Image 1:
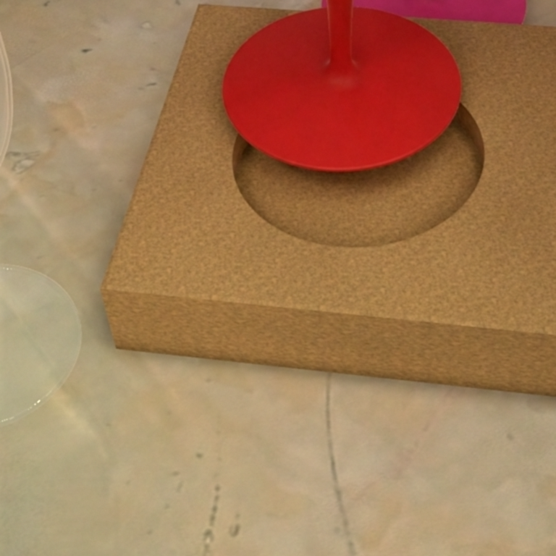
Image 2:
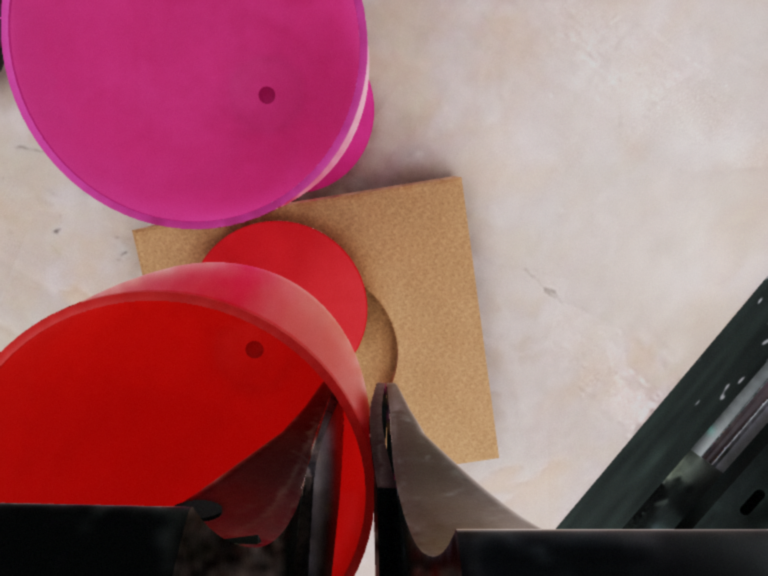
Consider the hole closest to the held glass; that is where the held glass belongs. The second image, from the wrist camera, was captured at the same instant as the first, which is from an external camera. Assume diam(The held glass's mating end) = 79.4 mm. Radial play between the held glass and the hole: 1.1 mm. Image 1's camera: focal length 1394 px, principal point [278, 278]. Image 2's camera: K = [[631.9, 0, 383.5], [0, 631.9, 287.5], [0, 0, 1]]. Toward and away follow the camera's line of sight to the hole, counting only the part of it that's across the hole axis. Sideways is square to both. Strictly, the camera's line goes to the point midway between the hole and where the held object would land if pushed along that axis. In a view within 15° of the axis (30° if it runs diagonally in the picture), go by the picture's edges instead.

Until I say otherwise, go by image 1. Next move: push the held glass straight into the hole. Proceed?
Not yet. Shift the held glass 4 mm right and 26 mm toward the camera. Then push it straight in.
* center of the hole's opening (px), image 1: [357, 152]
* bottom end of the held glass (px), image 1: [341, 86]
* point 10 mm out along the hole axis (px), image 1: [356, 130]
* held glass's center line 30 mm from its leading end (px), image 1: [339, 16]
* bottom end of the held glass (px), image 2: [279, 308]
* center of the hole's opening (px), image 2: [310, 354]
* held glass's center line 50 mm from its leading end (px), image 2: [260, 338]
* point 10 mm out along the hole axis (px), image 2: [307, 360]
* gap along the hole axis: 5 mm
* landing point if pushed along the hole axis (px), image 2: [281, 306]
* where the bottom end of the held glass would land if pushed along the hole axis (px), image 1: [341, 98]
